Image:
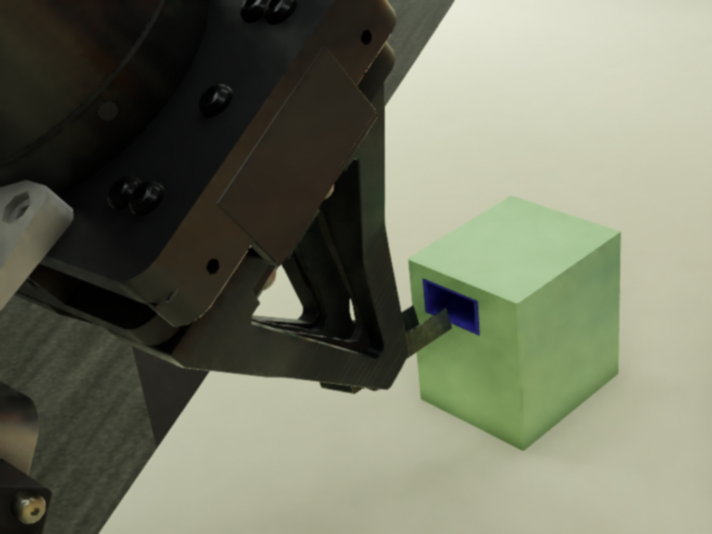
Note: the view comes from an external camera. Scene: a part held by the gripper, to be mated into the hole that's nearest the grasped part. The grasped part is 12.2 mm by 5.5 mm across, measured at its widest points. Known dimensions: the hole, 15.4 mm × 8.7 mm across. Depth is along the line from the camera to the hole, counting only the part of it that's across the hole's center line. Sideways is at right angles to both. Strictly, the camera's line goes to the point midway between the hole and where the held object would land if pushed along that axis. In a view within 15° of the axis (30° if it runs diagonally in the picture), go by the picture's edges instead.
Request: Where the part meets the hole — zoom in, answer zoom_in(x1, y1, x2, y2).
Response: zoom_in(370, 260, 490, 380)
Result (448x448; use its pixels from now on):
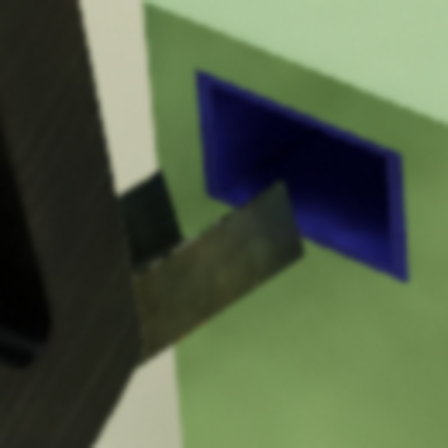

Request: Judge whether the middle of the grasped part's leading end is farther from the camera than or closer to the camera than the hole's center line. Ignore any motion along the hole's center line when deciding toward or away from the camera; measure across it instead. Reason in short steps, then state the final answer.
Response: Leading end at (231, 212), hole at (300, 175)
Gap along the axis ≈ 3.3 mm
Pushed straight in, it lands at (263, 190)
Its miss has a component of 39.1 px farther from the camera
Scale that way ≈ 9.1 px/mm
Offset = 39.1 / 9.1 = 4.3 mm
Answer: Farther

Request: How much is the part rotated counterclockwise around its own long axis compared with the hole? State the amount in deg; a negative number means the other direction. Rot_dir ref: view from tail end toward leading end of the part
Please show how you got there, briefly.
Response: Across its leading end, its midline runs from (219, 175) to (242, 249)
Matched to the hole, that would run from (228, 177) to (233, 246)
So it's rolled about 17° counterclockwise
Answer: +17

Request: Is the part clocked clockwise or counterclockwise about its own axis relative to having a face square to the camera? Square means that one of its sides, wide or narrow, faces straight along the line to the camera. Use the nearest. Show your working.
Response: Across its leading end, its midline runs from (219, 175) to (242, 249)
Square to the camera, that would run from (208, 177) to (253, 246)
So it's rolled about 26° clockwise
Answer: Clockwise
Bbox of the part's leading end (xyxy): [157, 169, 306, 255]
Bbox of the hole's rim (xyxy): [210, 83, 392, 268]
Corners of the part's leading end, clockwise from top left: (157, 169), (284, 180), (306, 255), (179, 242)
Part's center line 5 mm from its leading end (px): (180, 245)
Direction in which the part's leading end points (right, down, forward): [0.70, -0.41, 0.58]
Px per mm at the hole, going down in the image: 15.1
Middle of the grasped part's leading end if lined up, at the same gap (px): (267, 197)
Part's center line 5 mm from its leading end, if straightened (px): (180, 245)
